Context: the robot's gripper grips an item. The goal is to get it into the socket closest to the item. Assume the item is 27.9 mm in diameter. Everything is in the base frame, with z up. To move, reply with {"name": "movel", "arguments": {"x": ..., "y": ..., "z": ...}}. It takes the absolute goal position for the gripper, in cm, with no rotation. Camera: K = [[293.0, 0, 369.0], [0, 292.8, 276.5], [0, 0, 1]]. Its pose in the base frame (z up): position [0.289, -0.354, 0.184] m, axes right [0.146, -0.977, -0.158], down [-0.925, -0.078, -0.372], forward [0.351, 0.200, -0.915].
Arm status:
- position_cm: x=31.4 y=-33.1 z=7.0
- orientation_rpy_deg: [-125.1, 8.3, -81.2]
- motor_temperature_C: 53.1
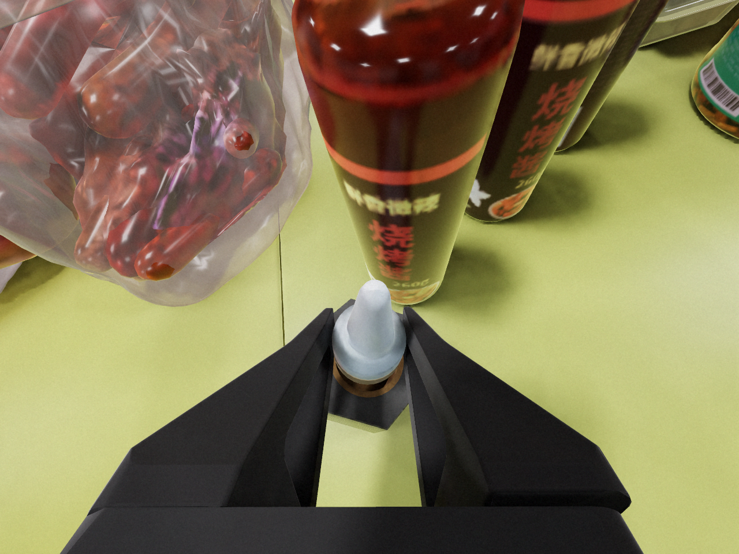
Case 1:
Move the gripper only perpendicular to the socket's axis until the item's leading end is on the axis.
{"name": "movel", "arguments": {"x": 31.4, "y": -33.3, "z": 6.9}}
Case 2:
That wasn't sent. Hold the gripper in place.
{"name": "movel", "arguments": {"x": 31.4, "y": -33.1, "z": 7.0}}
